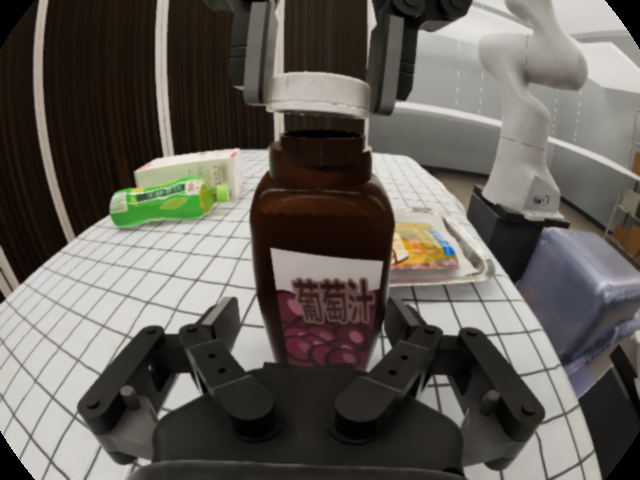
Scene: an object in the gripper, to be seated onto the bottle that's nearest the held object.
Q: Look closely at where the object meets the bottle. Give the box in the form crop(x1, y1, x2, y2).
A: crop(240, 0, 410, 170)
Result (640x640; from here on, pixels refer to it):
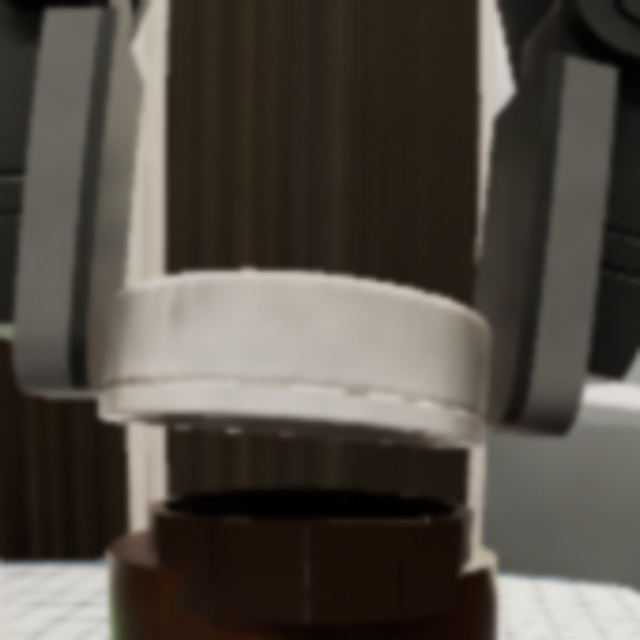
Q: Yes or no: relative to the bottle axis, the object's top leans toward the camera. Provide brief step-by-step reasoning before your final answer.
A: If it were straight, the object would be seen about 88° from end-on
It's seen about 93° from end-on
Its top leans 93 - 88 = 5° away from the camera, so its lower end points toward the camera
=> no
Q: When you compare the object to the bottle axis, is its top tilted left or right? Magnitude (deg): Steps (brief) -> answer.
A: Lower end at [291, 428]
10 mm back along its center line: [299, 333]
If it were straight, that would be at [292, 332]
The difference has a component of 6.9 px right
At about 10.07 px/mm, that's 6.9 / 10.07 = 0.7 mm
Its top leans asin(0.7 / 10) = 4° that way, so its lower end points left
=> right, 4°
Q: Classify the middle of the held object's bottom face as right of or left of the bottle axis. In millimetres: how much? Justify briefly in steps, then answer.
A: Lower end at [291, 428], bottle at [310, 502]
Gap along the axis ≈ 7.7 mm
Pushed straight on, it lands at [290, 501]
Its miss has a component of 19.8 px left
Scale that way ≈ 9.84 px/mm
Offset = 19.8 / 9.84 = 2.0 mm
=> left, 2.0 mm
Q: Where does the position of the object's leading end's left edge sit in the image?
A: [101, 419]
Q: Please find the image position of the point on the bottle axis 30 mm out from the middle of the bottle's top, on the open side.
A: [314, 215]
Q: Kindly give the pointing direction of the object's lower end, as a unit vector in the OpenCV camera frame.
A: [-0.08, 0.90, 0.43]
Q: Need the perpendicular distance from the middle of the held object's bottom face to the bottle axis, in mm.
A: 2.4 mm
